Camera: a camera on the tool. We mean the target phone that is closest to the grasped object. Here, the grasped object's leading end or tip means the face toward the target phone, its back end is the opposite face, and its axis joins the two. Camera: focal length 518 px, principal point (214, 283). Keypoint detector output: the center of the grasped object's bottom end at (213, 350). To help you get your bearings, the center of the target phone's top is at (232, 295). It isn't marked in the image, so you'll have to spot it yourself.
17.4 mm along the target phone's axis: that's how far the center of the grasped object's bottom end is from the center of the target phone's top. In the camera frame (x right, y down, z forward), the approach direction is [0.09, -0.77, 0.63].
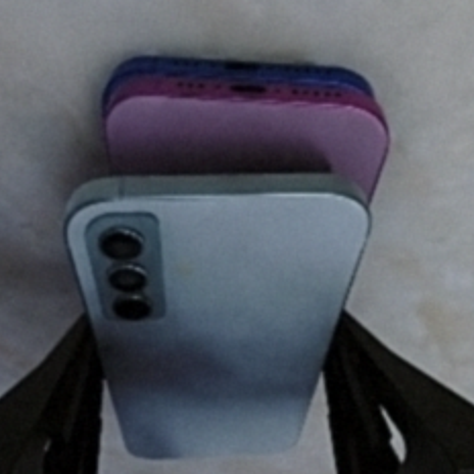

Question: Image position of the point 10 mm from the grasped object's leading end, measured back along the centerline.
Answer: (215, 377)
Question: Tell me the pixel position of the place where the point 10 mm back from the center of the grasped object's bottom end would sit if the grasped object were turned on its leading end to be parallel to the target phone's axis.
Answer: (210, 377)
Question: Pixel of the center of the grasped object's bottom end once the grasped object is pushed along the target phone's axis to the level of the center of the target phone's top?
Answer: (218, 308)
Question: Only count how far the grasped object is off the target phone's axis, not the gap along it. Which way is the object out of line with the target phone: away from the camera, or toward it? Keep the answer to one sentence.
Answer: It is out of line away from the camera.
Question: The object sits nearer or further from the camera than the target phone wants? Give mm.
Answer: Further, 8 mm.
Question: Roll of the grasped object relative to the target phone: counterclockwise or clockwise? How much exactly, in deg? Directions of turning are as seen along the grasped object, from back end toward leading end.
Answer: 0°
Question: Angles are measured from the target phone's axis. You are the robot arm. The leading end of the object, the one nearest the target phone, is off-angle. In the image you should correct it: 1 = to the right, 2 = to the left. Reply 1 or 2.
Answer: 1
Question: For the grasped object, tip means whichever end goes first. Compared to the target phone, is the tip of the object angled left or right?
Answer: Left.
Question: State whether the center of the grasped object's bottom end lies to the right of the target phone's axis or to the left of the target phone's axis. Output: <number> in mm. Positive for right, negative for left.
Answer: -4
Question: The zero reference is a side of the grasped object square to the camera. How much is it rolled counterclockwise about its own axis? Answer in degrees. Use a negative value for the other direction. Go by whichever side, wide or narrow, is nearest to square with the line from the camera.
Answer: -3
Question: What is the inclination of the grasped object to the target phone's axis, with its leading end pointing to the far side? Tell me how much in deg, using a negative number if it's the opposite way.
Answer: +1
